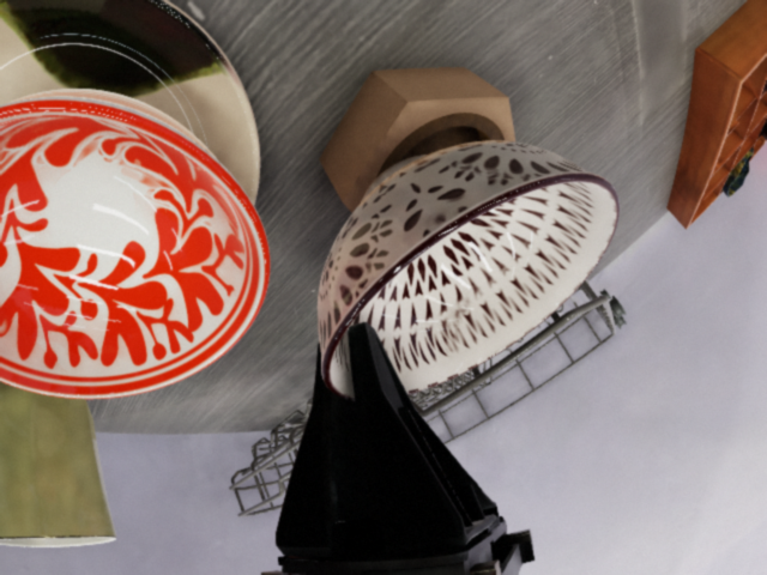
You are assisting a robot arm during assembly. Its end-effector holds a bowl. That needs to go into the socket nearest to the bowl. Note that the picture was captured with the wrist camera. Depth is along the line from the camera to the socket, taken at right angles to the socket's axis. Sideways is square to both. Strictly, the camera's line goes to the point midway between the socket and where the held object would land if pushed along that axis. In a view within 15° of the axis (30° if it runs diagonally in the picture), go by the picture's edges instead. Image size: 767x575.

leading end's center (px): (410, 201)
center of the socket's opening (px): (443, 180)
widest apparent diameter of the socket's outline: 126 px
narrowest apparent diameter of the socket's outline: 80 px
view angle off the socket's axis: 52°
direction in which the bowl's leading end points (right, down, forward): [-0.40, -0.76, 0.52]
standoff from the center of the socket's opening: 0.002 m
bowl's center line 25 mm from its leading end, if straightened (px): (440, 242)

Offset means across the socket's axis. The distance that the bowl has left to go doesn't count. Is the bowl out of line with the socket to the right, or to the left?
left
